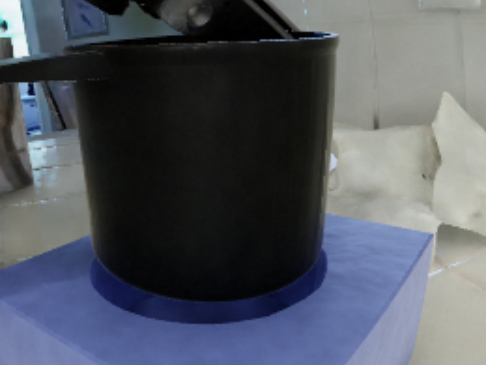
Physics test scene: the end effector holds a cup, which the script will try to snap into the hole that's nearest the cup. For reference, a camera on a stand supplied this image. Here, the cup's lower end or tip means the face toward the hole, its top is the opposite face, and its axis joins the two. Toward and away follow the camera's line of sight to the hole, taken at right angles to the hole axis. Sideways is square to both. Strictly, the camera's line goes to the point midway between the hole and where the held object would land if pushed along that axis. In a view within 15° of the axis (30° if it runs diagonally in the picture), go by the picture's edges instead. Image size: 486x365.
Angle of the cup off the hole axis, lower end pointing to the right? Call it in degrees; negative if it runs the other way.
-3
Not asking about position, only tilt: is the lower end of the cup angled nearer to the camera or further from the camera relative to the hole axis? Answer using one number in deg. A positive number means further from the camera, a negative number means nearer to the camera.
1
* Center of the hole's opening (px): (209, 260)
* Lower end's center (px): (207, 250)
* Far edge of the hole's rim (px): (208, 218)
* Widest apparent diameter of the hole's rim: 238 px
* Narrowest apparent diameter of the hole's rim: 105 px
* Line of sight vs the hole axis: 66°
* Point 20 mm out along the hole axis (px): (208, 196)
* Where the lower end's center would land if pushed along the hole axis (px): (207, 260)
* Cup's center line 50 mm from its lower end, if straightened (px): (197, 80)
